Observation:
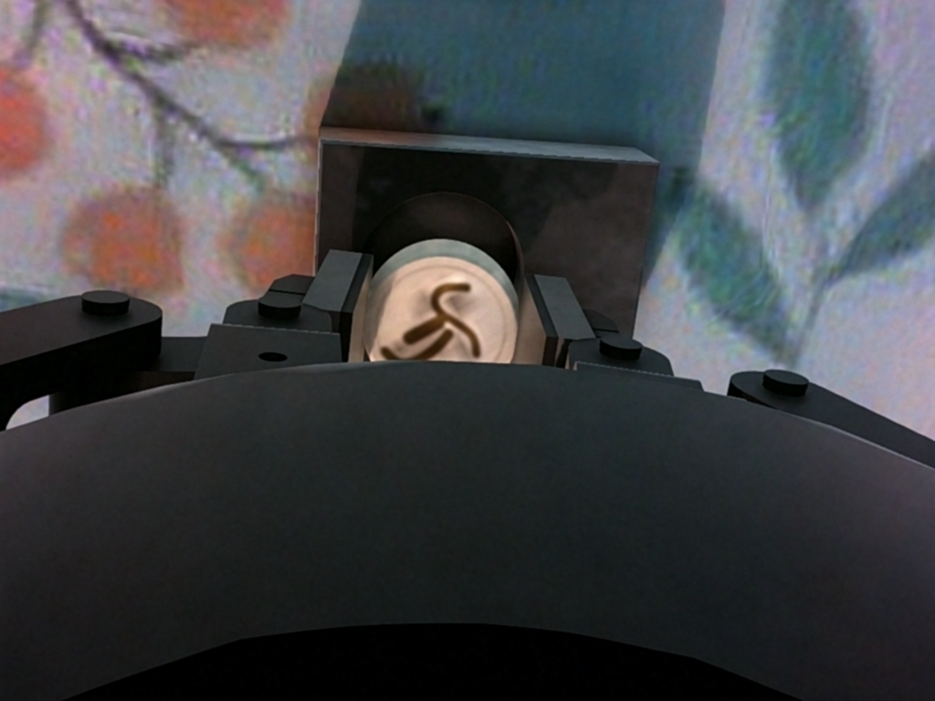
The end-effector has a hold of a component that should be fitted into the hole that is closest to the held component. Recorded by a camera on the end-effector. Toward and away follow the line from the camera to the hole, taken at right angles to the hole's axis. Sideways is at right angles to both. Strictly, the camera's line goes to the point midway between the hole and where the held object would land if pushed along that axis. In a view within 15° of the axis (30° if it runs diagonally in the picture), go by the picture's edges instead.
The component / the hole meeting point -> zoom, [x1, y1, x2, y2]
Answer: [230, 70, 620, 460]
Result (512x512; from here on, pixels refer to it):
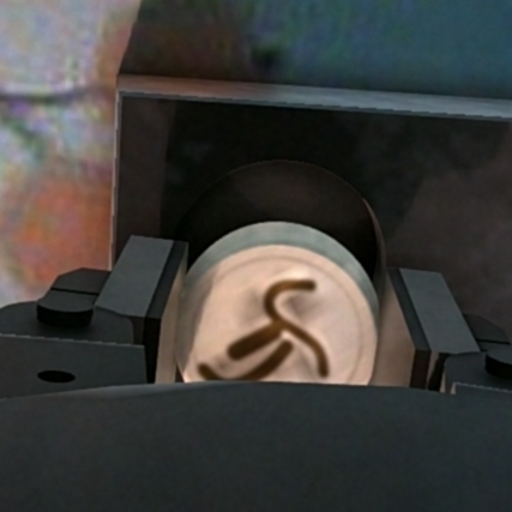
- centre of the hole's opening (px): [277, 268]
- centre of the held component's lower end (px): [276, 317]
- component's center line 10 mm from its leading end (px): [276, 340]
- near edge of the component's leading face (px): [240, 226]
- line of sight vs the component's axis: 16°
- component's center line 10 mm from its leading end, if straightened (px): [287, 344]
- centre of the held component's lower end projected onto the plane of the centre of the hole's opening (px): [272, 307]
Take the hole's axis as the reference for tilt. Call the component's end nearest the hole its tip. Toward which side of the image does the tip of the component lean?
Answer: Right
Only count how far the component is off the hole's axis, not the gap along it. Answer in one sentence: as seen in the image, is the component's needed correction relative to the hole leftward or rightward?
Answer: Its needed correction is rightward.
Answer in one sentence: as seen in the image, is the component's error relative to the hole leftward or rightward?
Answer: Its error is leftward.
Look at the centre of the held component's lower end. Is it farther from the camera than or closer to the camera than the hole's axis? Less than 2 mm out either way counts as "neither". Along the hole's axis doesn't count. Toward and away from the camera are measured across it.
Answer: farther
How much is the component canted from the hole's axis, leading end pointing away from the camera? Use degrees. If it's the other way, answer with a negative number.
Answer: +6
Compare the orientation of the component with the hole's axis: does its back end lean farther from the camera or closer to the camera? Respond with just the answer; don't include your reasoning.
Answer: closer
